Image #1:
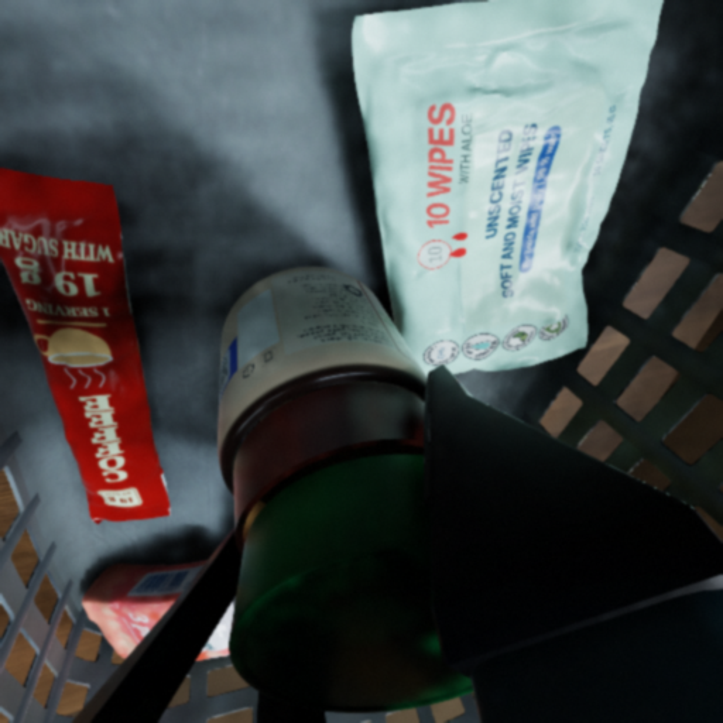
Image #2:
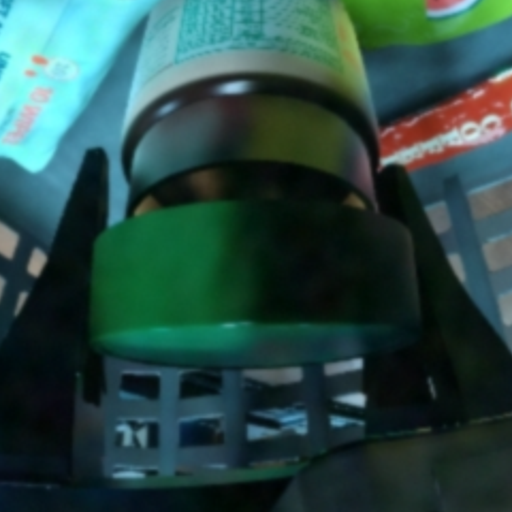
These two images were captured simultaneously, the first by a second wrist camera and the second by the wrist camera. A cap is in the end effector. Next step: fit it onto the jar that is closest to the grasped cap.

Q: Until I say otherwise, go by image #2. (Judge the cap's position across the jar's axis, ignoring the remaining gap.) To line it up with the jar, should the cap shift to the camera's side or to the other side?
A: the other side
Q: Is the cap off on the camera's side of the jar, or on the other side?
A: the camera's side
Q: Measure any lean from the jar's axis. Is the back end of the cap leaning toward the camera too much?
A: No
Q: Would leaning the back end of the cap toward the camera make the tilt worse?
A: No
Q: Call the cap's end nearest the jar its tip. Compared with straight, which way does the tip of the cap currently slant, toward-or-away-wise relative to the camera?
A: Toward the camera
